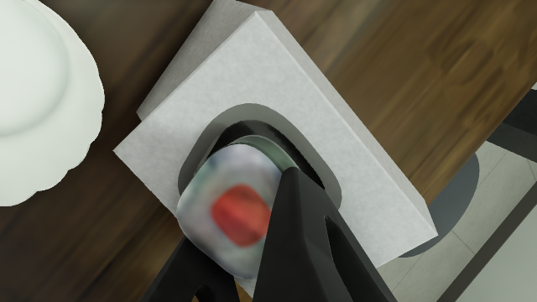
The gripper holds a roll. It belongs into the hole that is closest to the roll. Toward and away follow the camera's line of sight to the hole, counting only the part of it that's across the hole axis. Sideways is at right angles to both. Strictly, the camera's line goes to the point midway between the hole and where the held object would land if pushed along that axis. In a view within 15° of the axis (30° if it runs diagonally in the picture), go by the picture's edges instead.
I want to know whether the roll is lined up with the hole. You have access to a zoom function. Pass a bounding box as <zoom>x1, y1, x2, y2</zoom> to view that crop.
<zoom>160, 52, 410, 302</zoom>
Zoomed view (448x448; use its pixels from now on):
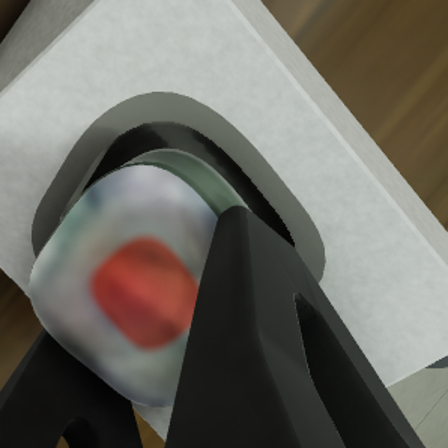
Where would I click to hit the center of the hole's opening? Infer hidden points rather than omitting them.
(171, 241)
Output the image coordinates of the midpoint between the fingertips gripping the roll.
(163, 288)
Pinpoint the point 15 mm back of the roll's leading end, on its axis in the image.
(142, 298)
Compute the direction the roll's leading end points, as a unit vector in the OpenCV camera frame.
[0.27, -0.21, 0.94]
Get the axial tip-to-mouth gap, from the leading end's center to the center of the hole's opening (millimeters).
5.7 mm
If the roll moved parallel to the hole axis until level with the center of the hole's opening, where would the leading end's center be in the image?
(181, 247)
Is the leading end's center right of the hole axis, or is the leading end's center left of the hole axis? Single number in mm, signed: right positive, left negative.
2.0
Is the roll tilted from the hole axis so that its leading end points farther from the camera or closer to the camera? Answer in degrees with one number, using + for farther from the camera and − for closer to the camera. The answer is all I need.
5
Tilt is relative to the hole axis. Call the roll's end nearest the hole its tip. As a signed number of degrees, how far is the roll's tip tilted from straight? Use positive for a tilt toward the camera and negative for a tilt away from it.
-5°
